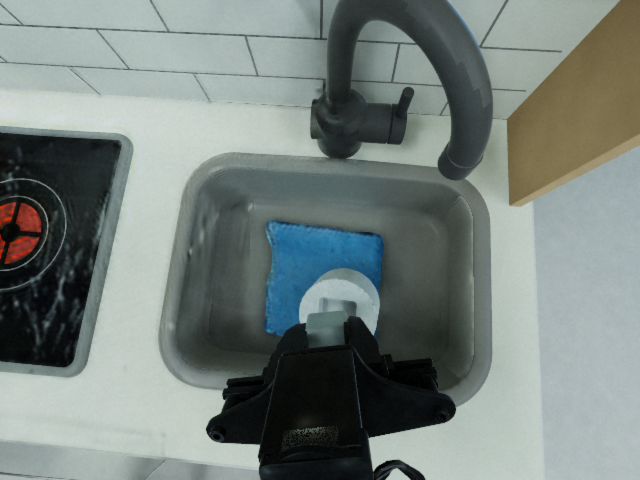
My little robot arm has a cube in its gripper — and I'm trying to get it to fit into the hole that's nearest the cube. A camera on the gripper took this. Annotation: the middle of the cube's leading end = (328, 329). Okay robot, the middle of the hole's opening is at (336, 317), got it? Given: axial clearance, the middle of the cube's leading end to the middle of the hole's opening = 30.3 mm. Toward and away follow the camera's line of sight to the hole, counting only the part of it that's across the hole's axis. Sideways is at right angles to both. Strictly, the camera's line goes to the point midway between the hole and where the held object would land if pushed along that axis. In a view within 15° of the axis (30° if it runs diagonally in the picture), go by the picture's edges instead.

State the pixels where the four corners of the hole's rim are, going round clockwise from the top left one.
(319, 296), (357, 301), (354, 338), (317, 332)

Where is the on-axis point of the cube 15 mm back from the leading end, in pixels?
(328, 340)

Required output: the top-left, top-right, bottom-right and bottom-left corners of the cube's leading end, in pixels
(307, 312), (346, 309), (350, 345), (312, 348)

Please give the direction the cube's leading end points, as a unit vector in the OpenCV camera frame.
[0.04, -0.18, 0.98]

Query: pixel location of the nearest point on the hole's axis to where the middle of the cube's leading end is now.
(327, 334)

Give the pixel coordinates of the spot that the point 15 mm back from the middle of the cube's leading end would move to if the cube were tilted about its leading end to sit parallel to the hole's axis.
(323, 339)

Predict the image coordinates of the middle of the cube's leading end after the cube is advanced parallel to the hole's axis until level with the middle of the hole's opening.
(337, 312)

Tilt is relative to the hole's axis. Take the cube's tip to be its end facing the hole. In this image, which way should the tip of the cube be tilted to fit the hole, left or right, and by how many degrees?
Right, 11 degrees

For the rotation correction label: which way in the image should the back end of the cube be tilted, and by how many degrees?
Left, 11°

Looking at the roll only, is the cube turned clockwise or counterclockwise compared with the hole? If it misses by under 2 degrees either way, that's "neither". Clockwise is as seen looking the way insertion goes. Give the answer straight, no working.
Counterclockwise

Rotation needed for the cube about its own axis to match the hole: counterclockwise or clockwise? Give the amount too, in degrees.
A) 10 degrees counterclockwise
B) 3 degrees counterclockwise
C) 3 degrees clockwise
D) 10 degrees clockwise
D

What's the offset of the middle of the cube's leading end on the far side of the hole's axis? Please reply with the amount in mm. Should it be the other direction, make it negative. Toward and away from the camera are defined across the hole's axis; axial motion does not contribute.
-4

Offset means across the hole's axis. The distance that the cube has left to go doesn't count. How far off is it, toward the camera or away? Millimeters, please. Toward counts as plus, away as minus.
+4 mm

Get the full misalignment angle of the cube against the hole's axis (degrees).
12
